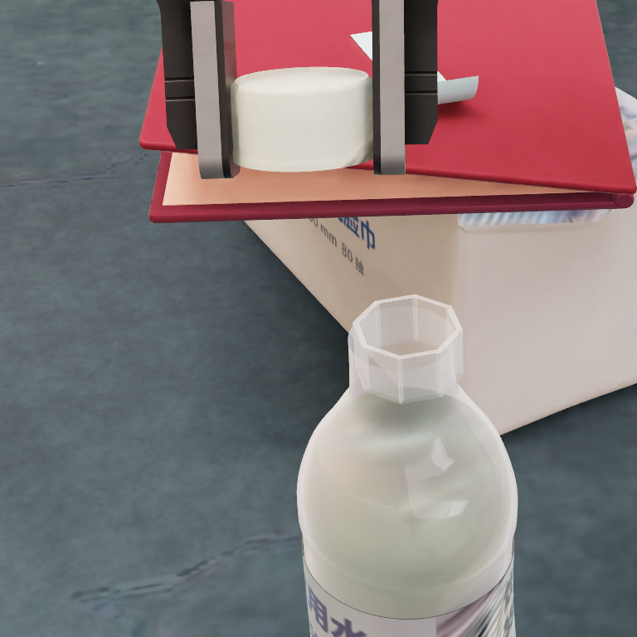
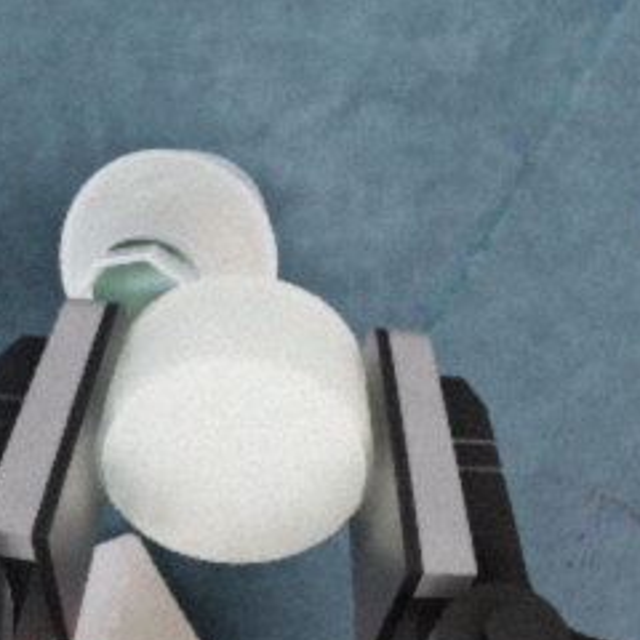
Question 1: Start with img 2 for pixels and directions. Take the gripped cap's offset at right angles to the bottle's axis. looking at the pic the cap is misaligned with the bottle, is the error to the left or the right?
to the right
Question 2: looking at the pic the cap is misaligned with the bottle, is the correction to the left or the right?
to the left
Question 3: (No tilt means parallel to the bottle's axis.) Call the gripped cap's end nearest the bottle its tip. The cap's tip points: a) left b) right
b
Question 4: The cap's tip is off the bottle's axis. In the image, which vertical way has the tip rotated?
Up
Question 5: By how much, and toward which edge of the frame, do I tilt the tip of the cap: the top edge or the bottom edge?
18° toward the bottom edge
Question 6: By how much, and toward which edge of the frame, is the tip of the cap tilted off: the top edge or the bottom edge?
18° toward the top edge
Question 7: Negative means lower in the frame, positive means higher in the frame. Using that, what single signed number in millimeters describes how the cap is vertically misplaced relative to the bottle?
+2.5 mm
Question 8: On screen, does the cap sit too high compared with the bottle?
Yes
